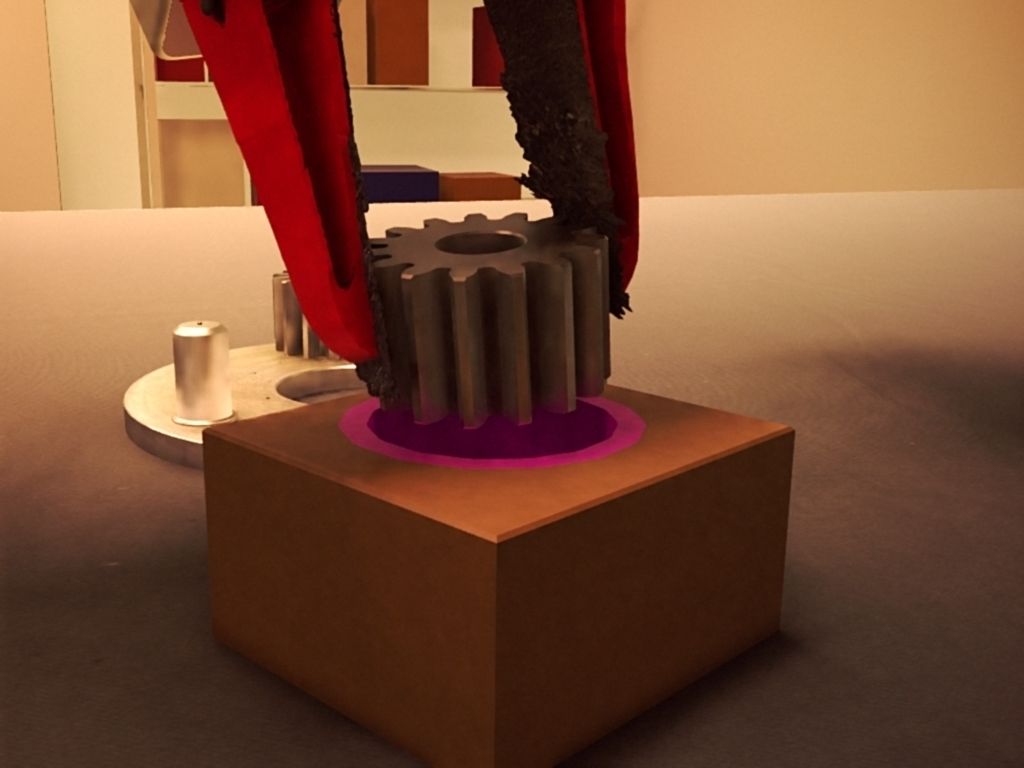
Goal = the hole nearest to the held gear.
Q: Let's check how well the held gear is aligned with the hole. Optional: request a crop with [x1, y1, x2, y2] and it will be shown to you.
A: [260, 120, 720, 580]
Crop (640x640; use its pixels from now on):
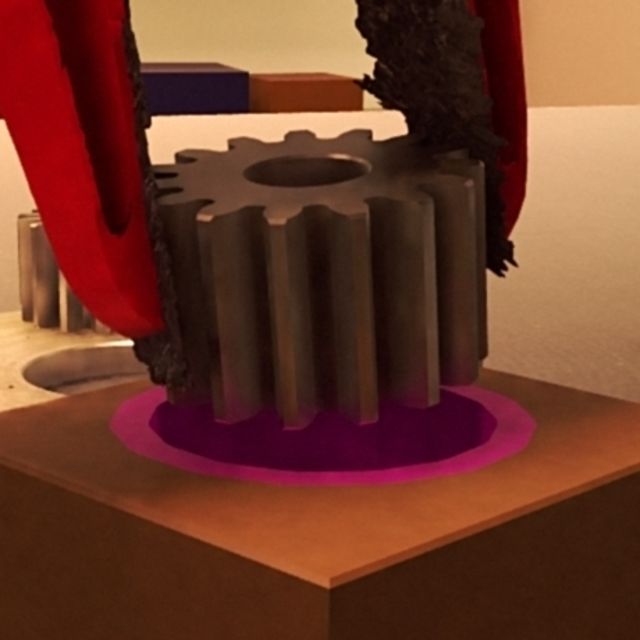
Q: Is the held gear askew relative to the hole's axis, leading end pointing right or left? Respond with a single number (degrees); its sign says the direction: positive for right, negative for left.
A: 4
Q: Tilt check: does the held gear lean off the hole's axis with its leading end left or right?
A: Right
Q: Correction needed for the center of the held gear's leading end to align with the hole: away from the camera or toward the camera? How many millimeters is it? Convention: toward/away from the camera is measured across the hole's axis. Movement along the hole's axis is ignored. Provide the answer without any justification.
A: Toward, 0.2 mm
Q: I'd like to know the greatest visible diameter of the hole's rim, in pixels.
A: 346 px
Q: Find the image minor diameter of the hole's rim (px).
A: 97 px
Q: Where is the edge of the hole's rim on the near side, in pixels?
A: (323, 472)
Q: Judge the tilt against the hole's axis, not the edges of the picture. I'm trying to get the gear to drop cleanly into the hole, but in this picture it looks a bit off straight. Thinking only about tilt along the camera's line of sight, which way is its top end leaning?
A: Toward the camera
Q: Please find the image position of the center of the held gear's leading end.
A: (319, 362)
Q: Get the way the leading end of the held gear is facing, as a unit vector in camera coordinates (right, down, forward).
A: [0.05, 0.93, 0.37]
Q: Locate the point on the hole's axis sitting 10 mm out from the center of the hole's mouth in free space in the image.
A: (324, 341)
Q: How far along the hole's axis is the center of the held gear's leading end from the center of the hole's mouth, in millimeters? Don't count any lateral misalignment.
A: 7.3 mm
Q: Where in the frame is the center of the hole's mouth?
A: (323, 418)
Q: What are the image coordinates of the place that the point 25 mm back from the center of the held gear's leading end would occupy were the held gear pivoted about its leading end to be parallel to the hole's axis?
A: (321, 164)
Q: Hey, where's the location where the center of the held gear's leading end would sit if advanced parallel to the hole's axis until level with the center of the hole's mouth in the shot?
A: (318, 417)
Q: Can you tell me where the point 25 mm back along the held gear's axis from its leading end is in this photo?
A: (307, 169)
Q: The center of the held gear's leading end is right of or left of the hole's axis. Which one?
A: Left
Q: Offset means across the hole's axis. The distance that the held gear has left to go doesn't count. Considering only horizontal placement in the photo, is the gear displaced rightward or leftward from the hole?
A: It's displaced leftward.
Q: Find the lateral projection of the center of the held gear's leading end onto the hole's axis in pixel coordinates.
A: (324, 362)
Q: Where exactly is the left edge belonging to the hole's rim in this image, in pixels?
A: (149, 416)
